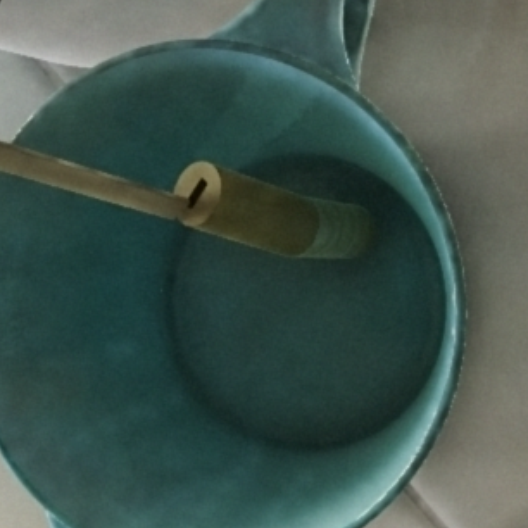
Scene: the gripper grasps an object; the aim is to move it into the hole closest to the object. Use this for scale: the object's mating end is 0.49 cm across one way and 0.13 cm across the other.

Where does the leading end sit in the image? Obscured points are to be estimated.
[180, 209]
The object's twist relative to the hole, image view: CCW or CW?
CW
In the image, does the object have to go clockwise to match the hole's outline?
No.
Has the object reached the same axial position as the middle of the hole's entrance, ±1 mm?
Yes
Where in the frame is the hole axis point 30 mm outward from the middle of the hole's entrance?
[67, 150]
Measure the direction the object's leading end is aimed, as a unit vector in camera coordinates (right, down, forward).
[0.67, 0.19, 0.72]
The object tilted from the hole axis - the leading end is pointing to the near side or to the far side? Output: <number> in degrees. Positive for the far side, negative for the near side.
2
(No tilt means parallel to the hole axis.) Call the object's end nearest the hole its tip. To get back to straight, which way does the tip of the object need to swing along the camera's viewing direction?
Toward the camera
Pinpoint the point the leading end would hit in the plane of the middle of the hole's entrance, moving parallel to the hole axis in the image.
[180, 209]
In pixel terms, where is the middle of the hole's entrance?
[196, 193]
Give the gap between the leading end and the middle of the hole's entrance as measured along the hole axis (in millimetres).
0.1 mm
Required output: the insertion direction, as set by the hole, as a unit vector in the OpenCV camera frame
[0.69, 0.21, 0.69]
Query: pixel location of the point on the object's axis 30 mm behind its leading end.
[54, 171]
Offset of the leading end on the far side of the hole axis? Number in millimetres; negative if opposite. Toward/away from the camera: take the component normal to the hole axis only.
2.7
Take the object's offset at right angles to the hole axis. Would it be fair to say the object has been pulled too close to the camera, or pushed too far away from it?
pushed
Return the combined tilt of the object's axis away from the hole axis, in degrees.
2°
